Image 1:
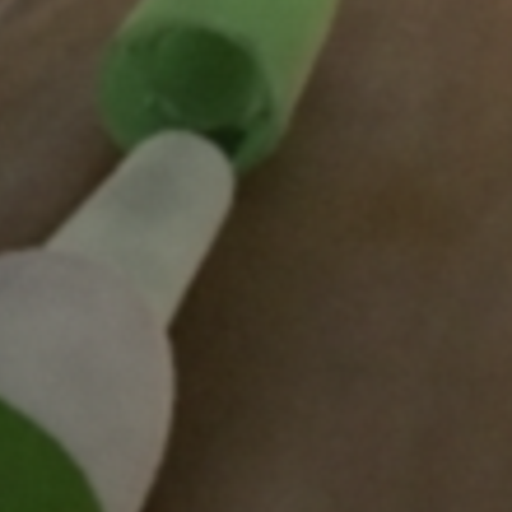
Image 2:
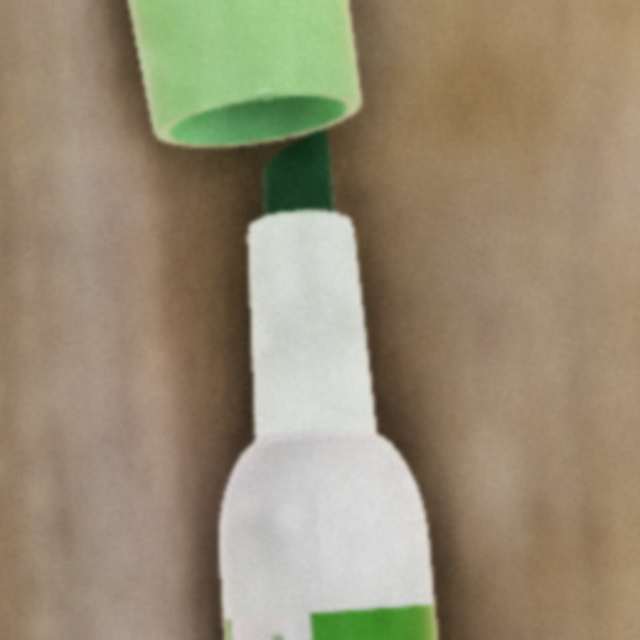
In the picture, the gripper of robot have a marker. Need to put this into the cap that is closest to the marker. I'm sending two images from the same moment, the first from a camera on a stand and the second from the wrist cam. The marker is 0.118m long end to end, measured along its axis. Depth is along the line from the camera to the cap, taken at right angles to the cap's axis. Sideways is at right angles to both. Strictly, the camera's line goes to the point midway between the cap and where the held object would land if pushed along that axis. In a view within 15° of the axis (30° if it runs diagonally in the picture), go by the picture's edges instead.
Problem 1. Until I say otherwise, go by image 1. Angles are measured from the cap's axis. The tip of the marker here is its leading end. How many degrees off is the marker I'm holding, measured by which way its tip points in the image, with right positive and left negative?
5°
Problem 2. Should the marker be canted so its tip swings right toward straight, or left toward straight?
Left
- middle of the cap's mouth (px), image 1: [189, 101]
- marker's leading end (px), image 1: [227, 132]
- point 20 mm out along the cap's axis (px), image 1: [97, 259]
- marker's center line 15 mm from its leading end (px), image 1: [150, 243]
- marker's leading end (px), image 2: [305, 131]
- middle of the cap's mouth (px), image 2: [258, 120]
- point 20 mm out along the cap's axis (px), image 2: [302, 387]
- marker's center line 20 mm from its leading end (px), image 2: [324, 396]
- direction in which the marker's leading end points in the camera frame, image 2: [-0.07, -1.00, -0.06]
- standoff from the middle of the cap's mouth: 1 mm
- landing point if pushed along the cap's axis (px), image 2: [303, 119]
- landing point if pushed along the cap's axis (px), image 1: [229, 126]
